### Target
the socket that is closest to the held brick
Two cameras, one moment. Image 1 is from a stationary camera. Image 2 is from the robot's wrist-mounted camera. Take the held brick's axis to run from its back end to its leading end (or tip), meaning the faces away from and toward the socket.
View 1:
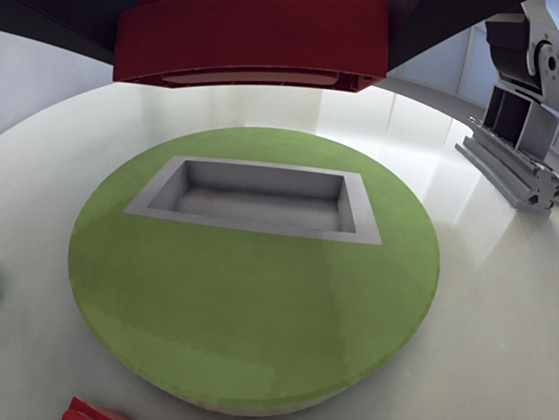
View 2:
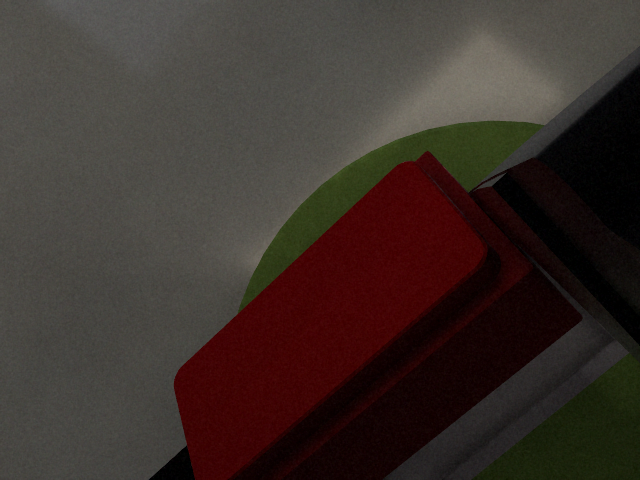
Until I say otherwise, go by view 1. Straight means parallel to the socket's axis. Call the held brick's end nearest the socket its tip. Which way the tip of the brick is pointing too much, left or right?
It points too much to the left.

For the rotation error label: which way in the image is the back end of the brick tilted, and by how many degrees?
Right, 2°

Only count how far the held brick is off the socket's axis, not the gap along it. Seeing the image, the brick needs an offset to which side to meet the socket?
The right

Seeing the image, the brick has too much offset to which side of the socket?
The left

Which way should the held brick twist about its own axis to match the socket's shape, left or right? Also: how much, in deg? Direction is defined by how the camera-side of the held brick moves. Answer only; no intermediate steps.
Right, 2°

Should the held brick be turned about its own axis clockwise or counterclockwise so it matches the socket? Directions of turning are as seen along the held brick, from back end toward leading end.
Counterclockwise

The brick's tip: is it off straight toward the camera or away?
Toward, by 17°.

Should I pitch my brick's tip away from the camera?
Yes.

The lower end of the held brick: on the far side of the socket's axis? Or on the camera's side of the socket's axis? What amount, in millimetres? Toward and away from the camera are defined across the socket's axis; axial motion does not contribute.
Camera's side, 1 mm

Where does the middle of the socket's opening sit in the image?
(253, 188)

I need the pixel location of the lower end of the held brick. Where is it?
(246, 77)

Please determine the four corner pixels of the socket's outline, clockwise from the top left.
(185, 160), (343, 175), (356, 233), (145, 207)

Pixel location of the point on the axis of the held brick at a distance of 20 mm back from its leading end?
(251, 10)

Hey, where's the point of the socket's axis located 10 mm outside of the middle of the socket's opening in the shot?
(253, 162)

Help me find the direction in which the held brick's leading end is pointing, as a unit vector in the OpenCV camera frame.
[-0.06, 0.93, 0.37]

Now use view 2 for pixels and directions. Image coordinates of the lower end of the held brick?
(389, 370)

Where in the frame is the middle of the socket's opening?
(451, 374)

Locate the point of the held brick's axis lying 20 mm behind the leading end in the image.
(321, 332)

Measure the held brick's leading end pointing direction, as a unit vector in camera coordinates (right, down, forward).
[0.61, 0.44, 0.66]

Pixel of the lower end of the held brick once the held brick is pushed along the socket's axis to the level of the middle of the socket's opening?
(448, 387)

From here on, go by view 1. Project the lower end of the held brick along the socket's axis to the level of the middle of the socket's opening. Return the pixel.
(245, 191)

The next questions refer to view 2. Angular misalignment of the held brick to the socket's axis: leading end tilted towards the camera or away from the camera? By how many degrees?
Towards, 15°

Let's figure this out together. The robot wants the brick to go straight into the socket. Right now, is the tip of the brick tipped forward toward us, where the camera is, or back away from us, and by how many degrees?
Forward toward us, 15 degrees.
